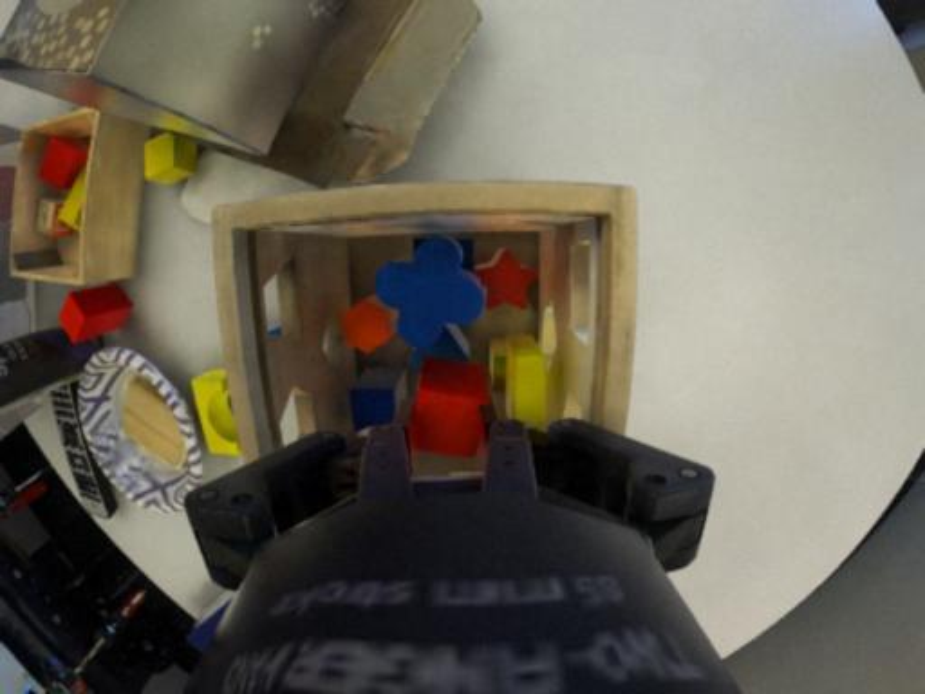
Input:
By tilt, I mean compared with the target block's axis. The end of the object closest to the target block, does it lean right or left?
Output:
It leans left.
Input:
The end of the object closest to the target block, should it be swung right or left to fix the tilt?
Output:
It should be swung right.
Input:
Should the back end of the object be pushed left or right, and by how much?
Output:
Left, 4.7°
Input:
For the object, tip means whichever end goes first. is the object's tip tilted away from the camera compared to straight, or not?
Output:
no
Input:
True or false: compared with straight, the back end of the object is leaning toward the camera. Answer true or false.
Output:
false
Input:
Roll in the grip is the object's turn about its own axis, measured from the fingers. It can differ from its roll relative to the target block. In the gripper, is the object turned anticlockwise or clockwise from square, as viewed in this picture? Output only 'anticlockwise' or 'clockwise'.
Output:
clockwise
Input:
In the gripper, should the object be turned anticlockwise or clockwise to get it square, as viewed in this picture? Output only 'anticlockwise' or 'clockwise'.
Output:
anticlockwise
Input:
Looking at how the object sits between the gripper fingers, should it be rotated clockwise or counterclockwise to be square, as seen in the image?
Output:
Counterclockwise
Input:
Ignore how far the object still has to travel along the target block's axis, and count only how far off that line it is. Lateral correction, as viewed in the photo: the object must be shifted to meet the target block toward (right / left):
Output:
Left
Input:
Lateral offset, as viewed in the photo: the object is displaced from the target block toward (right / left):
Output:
Right
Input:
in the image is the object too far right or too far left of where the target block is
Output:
too far right
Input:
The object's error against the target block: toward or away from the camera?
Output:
Away
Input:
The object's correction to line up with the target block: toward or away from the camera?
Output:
Toward
